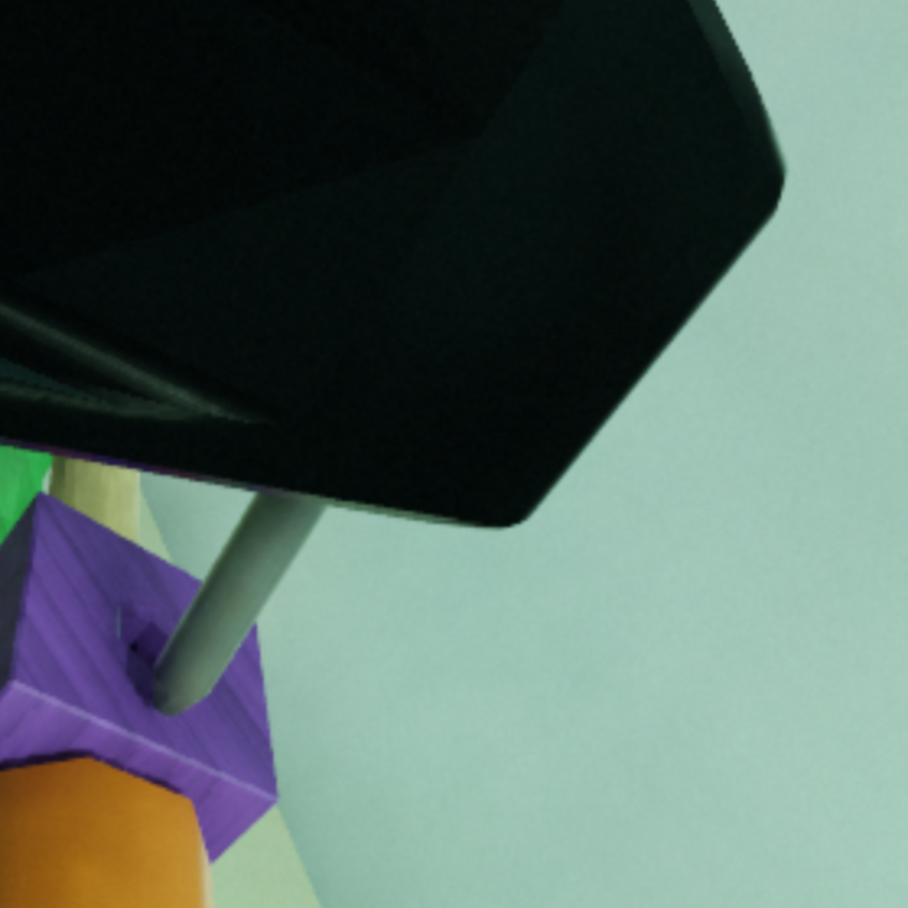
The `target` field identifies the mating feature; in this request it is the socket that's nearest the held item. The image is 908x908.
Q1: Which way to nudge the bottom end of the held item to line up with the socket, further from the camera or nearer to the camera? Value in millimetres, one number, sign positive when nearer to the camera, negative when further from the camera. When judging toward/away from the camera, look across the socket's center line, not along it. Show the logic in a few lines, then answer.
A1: Leading end at (163, 707), socket at (156, 638)
Gap along the axis ≈ 0.6 mm
Pushed straight in, it lands at (159, 713)
Its miss has a component of 54.9 px nearer to the camera
Scale that way ≈ 7.23 px/mm
Offset = 54.9 / 7.23 = 7.6 mm
=> -7.6

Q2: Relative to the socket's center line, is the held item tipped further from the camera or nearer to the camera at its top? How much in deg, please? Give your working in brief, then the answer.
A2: Leading end at (163, 707)
10 mm back along its center line: (226, 606)
If it were straight, that would be at (246, 616)
The difference has a component of 4.2 px nearer to the camera
At about 6.78 px/mm, that's 4.2 / 6.78 = 0.6 mm
Its top leans asin(0.6 / 10) = 3° that way, so its leading end points further from the camera
=> Nearer, 3°

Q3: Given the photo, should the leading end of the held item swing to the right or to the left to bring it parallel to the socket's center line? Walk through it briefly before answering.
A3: Leading end at (163, 707)
10 mm back along its center line: (226, 606)
If it were straight, that would be at (246, 616)
The difference has a component of 22.4 px to the left
At about 15.0 px/mm, that's 22.4 / 15.0 = 1.5 mm
Its top leans asin(1.5 / 10) = 9° that way, so its leading end points to the right
=> Left

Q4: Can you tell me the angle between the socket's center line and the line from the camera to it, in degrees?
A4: 59°

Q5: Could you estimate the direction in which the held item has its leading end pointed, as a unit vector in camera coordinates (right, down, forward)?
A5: [-0.53, 0.68, 0.50]

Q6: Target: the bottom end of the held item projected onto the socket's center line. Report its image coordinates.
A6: (161, 633)

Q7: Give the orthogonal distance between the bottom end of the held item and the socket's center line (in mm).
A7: 8.5 mm
